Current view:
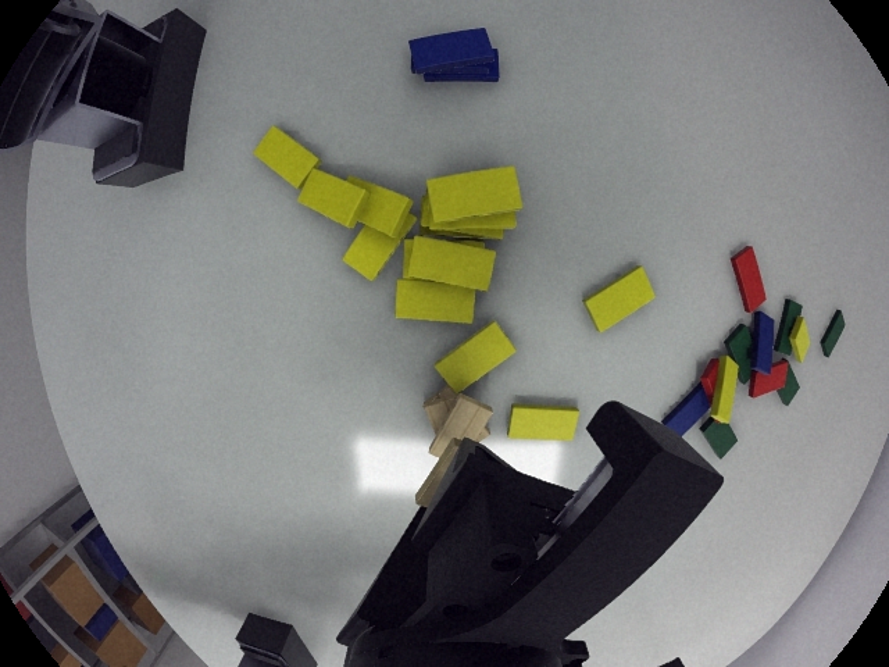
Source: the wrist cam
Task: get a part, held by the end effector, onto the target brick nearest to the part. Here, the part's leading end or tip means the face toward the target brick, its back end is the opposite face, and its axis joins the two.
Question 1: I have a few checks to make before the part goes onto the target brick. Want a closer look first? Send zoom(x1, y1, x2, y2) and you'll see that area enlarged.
zoom(340, 340, 540, 540)
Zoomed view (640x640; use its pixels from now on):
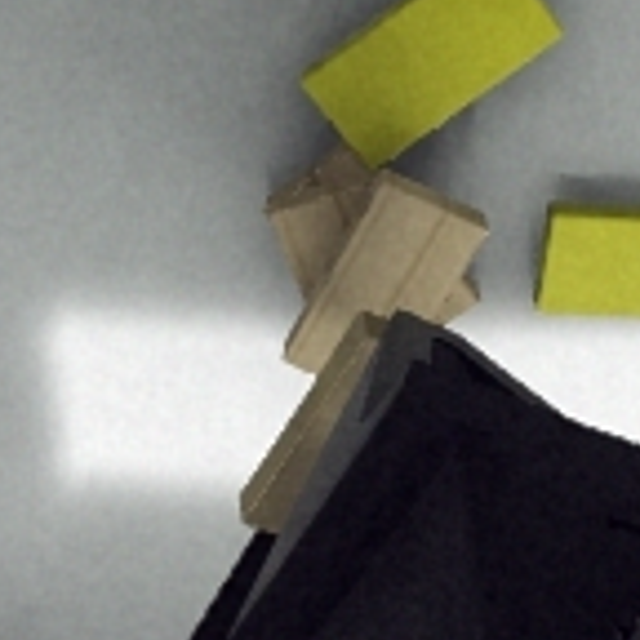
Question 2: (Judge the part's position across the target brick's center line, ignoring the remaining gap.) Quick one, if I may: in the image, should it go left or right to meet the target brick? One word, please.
right
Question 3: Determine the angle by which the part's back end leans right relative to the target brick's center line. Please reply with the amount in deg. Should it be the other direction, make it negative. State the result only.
10
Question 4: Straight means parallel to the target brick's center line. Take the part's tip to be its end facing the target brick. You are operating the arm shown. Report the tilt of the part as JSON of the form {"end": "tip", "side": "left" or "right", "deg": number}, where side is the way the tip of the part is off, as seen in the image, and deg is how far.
{"end": "tip", "side": "left", "deg": 10}
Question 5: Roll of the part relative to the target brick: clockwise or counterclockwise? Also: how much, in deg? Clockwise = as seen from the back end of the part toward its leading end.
2° clockwise
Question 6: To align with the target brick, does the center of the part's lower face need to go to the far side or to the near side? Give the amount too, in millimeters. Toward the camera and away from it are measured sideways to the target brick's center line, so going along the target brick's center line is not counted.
5 mm to the near side
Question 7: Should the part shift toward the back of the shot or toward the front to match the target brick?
Toward the front
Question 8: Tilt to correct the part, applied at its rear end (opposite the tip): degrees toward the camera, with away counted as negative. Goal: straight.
6°
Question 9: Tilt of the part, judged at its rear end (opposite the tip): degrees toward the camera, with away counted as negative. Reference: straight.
-6°
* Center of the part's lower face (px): (355, 425)
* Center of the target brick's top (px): (382, 299)
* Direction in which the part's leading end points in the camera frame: [-0.14, -0.32, 0.94]
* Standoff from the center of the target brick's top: 30 mm
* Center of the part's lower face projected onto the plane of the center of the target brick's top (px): (358, 325)
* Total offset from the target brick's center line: 7 mm
